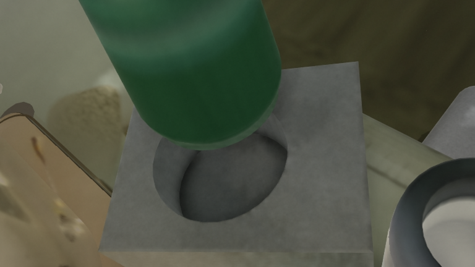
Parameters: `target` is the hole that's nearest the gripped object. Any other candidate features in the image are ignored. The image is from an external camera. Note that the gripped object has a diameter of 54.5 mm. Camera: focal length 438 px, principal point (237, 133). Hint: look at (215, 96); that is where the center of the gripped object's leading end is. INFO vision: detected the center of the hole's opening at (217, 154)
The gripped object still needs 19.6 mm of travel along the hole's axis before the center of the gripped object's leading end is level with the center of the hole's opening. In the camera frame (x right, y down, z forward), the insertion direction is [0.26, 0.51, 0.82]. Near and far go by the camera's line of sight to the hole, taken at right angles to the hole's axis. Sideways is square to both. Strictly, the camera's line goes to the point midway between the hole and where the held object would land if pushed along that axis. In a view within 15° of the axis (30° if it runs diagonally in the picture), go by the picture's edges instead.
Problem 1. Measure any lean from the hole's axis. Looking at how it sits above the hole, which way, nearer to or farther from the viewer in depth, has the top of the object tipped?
Away from the viewer

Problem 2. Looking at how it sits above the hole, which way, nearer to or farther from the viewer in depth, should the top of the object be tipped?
Toward the viewer

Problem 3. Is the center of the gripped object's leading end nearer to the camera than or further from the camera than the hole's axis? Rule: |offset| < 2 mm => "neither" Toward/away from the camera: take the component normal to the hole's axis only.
further

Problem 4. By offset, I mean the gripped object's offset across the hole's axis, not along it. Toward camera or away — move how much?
10.5 mm toward the camera.

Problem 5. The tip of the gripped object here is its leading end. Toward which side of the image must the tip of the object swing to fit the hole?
Right

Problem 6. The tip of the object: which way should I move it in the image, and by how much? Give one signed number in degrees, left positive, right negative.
-3°

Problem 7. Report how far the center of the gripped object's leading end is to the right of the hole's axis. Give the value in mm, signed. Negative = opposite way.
10.3

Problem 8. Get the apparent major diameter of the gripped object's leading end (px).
128 px

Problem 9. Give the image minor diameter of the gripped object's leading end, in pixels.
92 px

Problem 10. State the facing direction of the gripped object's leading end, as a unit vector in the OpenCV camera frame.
[0.24, 0.58, 0.78]

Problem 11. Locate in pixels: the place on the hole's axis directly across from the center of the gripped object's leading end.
(201, 129)

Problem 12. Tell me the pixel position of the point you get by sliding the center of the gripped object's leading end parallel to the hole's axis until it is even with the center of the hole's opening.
(229, 124)

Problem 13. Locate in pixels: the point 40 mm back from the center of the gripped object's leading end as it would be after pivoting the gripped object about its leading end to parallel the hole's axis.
(175, 20)

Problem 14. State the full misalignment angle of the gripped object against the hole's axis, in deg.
5°
